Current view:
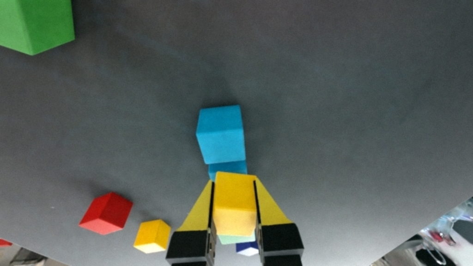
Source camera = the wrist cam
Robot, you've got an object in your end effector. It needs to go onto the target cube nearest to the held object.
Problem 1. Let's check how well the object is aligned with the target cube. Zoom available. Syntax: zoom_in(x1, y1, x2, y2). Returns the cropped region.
zoom_in(180, 140, 290, 250)
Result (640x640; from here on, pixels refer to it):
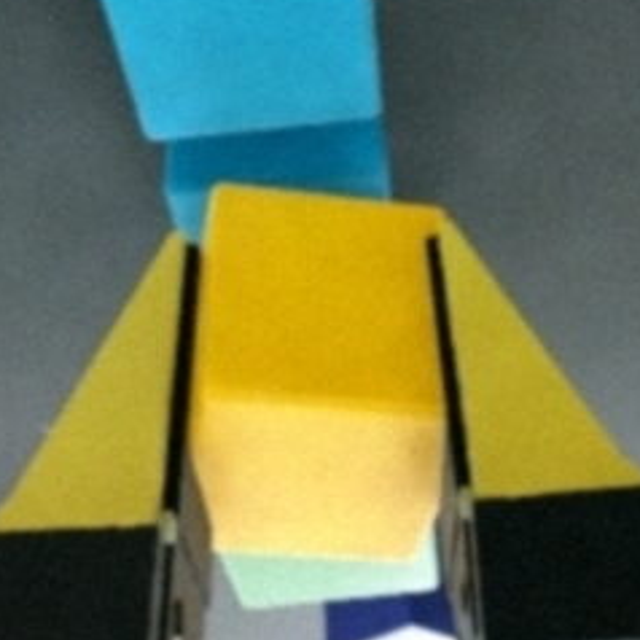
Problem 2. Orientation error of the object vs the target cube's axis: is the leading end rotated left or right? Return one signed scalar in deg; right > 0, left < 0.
0.7
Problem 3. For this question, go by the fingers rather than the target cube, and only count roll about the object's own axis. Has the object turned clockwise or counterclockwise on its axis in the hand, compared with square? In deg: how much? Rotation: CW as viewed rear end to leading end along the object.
Clockwise, 15.7°
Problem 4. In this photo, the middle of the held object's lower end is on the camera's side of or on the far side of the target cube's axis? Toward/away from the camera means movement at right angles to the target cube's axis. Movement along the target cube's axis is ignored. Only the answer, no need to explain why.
Camera's side
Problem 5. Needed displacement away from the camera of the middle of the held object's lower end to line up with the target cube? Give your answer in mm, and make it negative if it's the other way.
4.1
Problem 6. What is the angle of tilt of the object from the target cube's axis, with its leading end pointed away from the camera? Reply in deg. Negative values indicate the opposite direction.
7.8
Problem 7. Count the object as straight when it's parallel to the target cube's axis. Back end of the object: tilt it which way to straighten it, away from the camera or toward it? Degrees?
Away from the camera, 7.8°
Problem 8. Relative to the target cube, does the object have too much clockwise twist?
Yes.
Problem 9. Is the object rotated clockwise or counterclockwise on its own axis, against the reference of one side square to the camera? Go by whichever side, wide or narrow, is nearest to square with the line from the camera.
Clockwise
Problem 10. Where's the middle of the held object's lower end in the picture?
[309, 271]
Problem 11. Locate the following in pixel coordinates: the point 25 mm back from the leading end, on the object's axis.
[316, 446]
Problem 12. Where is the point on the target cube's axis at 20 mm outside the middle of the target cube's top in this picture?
[292, 379]
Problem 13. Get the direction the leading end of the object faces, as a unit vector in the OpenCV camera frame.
[-0.05, -0.54, 0.84]
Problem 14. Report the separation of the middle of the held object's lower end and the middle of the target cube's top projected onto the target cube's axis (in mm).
7.3 mm
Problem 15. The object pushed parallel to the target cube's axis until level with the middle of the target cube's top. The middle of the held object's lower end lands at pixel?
[307, 225]
